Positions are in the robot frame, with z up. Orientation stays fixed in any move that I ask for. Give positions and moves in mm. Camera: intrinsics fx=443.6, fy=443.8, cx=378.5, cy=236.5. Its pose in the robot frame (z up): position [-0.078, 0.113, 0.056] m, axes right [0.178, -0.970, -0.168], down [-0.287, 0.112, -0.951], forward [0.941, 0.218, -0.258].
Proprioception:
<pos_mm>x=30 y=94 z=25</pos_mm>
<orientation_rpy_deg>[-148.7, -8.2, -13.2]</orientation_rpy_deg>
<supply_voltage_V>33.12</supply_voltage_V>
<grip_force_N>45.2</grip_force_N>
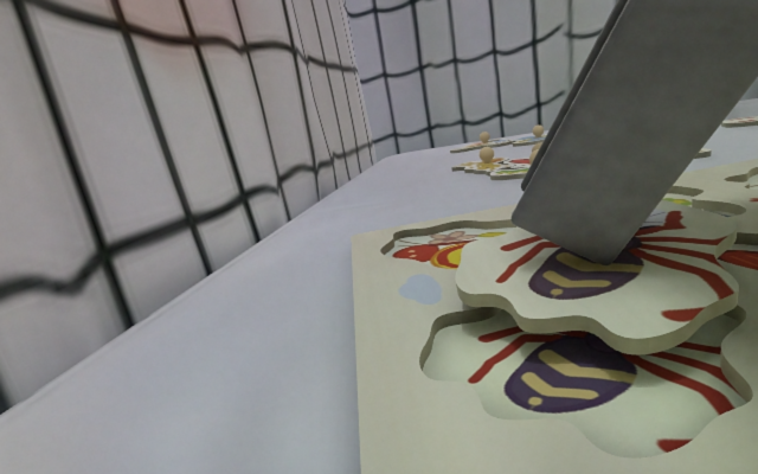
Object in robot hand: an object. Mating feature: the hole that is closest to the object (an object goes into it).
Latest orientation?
[-148.7, -8.2, -13.2]
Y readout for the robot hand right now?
94 mm
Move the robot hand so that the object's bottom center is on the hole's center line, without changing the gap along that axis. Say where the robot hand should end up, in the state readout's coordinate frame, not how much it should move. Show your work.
Now at x=30 y=94 z=25
Move by x=-19 y=8 z=0
x: 30 - 19 = 11
y: 94 + 8 = 102
z: 25 + 0 = 25
Final answer: x=11 y=102 z=25
